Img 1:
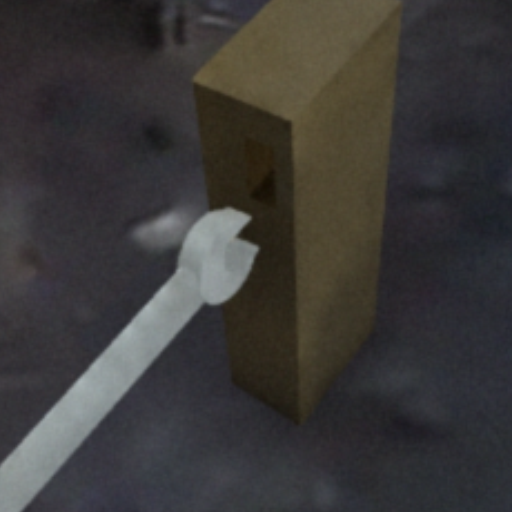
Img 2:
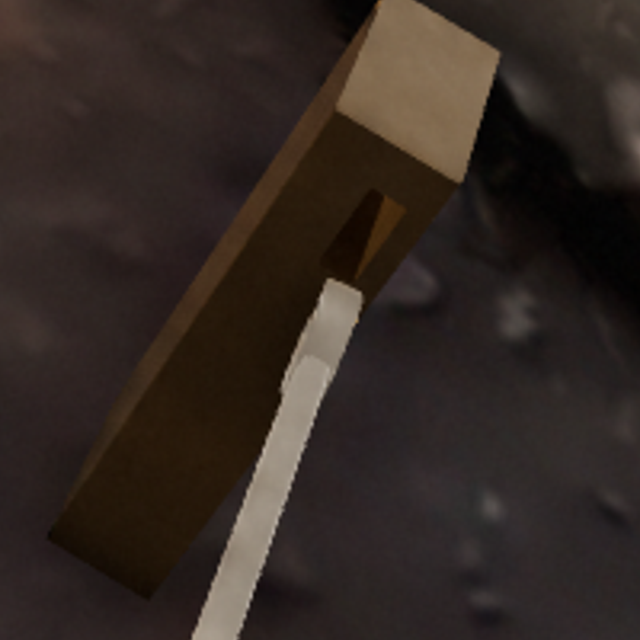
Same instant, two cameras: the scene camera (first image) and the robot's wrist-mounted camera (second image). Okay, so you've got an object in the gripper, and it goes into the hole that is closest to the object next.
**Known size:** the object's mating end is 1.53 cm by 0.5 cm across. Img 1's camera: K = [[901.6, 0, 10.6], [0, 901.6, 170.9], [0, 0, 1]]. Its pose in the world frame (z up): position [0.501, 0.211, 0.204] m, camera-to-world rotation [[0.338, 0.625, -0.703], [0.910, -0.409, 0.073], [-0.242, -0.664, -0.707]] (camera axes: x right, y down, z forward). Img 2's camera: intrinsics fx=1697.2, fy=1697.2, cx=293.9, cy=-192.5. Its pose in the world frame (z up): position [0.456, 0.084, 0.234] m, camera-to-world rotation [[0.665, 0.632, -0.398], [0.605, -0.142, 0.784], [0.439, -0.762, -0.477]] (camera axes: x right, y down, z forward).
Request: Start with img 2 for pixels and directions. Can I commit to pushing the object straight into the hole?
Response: No. Roll the object 8.0 degrees clockwise, as seen from its rear end. Shift the object 6.3 mm toward the camera. Then push it straight in.
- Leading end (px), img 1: (244, 227)
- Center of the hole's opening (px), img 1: (260, 173)
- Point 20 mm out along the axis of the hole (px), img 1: (189, 252)
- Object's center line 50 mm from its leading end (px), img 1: (49, 445)
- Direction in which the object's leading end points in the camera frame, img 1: [0.68, -0.63, 0.37]
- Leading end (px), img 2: (335, 305)
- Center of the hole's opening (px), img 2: (361, 236)
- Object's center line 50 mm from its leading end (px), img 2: (224, 611)
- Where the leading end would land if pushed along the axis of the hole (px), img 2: (348, 270)
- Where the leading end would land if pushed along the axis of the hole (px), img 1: (268, 199)
